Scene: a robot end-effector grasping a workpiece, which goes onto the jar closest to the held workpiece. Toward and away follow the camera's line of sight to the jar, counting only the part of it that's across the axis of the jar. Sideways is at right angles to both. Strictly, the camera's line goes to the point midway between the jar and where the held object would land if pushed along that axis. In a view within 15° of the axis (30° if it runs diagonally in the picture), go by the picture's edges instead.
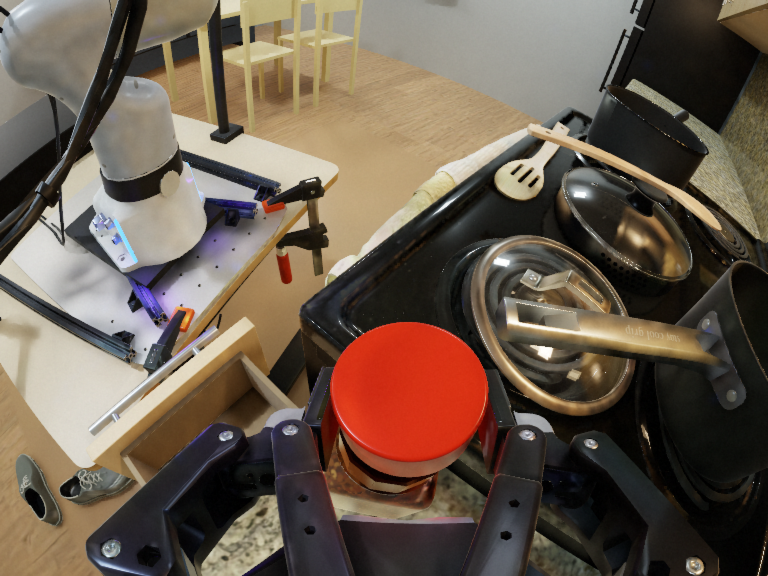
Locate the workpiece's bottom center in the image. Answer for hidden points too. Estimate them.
(408, 413)
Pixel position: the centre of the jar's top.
(398, 428)
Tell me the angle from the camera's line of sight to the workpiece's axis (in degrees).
20 degrees
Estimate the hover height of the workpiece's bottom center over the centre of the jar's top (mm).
6 mm
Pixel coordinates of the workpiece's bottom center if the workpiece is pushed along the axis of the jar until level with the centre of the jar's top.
(405, 418)
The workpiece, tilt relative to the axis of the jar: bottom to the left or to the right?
right
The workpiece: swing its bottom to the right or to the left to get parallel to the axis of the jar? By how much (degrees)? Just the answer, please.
left, 9 degrees
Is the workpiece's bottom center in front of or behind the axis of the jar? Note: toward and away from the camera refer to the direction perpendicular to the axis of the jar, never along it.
behind
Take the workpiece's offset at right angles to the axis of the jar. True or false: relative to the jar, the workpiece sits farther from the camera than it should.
True
